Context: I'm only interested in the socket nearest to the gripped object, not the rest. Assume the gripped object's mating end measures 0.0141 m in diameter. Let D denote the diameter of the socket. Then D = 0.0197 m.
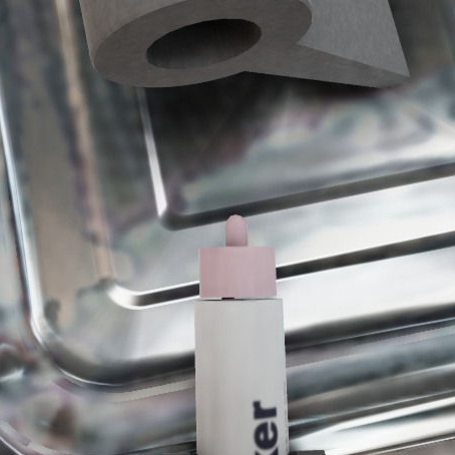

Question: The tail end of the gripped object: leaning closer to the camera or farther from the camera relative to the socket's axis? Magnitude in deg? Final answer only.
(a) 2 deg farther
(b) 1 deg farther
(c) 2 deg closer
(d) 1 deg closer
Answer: a

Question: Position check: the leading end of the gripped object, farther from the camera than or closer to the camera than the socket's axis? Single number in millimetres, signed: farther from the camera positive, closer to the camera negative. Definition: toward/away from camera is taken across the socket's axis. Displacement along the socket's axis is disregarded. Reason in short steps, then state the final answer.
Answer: Leading end at (235, 215), socket at (203, 45)
Gap along the axis ≈ 26.3 mm
Pushed straight in, it lands at (206, 85)
Its miss has a component of 38.7 px farther from the camera
Scale that way ≈ 1.88 px/mm
Offset = 38.7 / 1.88 = 20.6 mm
Final answer: 20.6

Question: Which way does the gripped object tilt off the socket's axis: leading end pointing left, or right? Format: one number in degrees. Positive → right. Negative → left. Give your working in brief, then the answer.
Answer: Leading end at (235, 215)
30 mm back along its center line: (240, 380)
If it were straight, that would be at (272, 377)
The difference has a component of 31.6 px left
At about 5.55 px/mm, that's 31.6 / 5.55 = 5.7 mm
Its tail end leans asin(5.7 / 30) = 11° that way, so its leading end points right
Final answer: 11
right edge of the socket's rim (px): (262, 32)
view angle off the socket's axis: 68 deg
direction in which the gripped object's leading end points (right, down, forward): [-0.02, -0.98, 0.18]
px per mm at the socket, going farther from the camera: 2.2
